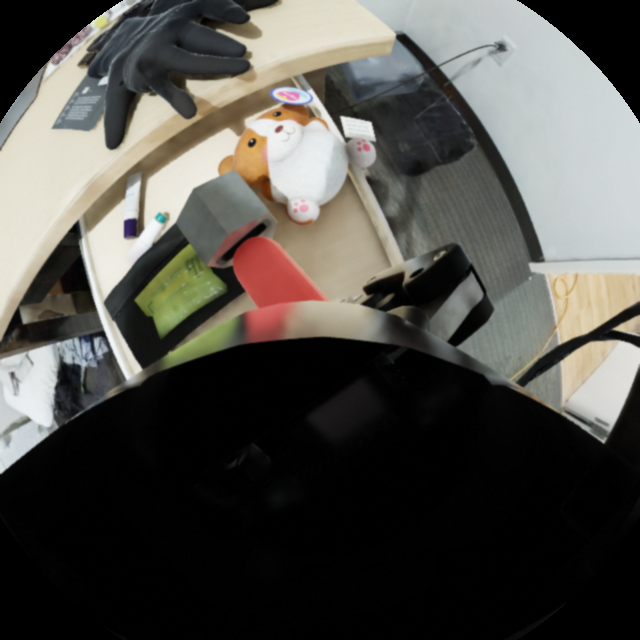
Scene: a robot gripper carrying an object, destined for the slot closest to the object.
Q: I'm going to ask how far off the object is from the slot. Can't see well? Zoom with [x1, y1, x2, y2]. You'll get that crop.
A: [190, 210, 310, 330]
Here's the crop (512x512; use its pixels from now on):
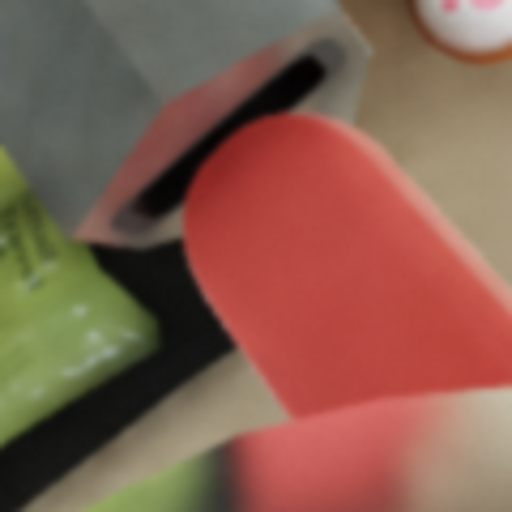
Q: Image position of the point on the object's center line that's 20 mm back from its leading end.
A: [307, 243]
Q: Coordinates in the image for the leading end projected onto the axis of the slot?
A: [231, 141]
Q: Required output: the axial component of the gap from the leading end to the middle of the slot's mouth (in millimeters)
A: 1
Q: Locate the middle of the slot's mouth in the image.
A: [229, 138]
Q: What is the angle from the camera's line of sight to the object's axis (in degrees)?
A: 73
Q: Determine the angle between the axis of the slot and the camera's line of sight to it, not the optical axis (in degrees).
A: 72
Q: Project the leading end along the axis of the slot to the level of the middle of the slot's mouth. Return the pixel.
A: [229, 144]
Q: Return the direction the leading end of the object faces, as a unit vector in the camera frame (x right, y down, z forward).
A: [-0.62, -0.78, -0.12]
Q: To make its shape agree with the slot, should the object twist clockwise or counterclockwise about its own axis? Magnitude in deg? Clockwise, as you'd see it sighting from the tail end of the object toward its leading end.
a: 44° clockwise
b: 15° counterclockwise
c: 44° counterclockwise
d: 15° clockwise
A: d
